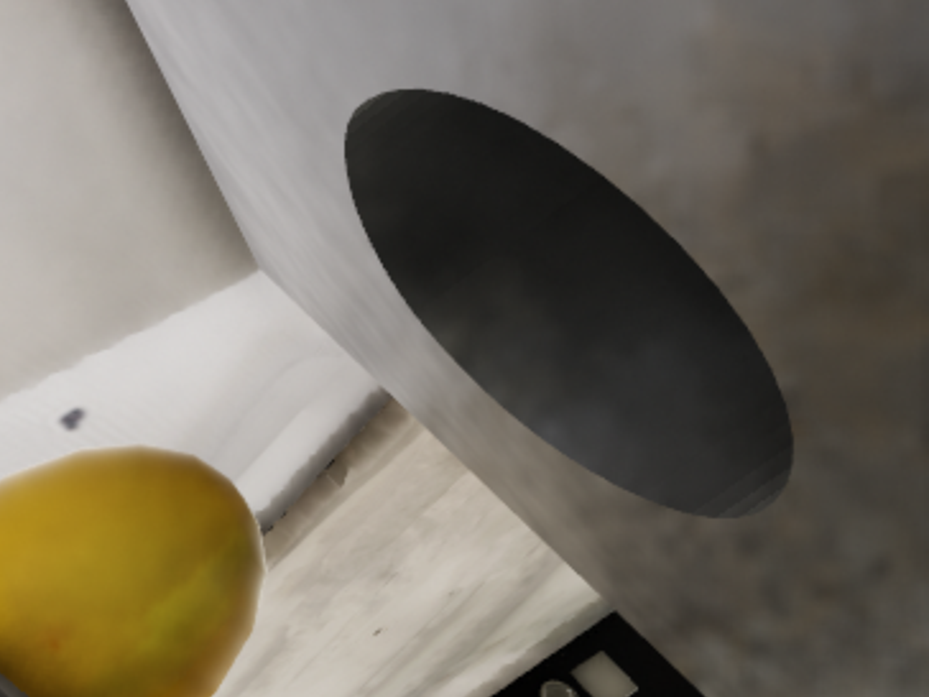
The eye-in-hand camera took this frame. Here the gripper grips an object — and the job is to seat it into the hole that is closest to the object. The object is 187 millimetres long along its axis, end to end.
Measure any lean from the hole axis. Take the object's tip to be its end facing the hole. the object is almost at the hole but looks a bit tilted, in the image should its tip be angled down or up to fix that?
its tip should be angled up.

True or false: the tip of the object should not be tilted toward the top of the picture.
False

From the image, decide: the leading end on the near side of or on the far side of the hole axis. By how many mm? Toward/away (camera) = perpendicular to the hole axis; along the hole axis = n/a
Far side, 20.7 mm

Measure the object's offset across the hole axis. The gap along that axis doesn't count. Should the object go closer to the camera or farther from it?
Closer
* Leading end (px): [247, 502]
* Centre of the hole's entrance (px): [508, 305]
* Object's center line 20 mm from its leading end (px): [63, 612]
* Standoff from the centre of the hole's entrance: 20.6 mm
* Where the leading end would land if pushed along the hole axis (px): [433, 366]
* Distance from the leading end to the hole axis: 20.7 mm
